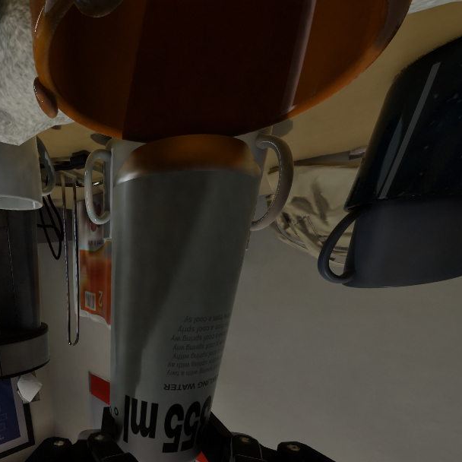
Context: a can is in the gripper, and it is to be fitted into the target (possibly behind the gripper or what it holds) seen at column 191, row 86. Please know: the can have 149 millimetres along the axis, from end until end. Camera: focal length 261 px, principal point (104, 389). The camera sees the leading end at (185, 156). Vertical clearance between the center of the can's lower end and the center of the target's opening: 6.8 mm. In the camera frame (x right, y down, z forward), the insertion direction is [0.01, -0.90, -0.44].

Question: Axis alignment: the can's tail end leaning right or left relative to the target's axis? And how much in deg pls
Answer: 1° right
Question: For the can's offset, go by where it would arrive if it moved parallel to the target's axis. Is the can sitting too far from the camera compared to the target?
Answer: Yes
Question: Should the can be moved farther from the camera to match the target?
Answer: No
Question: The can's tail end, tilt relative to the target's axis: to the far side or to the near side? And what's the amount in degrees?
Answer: 1° to the far side
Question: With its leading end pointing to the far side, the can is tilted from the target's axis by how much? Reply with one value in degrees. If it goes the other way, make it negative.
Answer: -1
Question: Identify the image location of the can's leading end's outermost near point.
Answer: (188, 131)
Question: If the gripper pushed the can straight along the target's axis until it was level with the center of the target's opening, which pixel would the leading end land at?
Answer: (188, 133)
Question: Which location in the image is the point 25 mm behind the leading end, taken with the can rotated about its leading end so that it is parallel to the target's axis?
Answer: (176, 229)
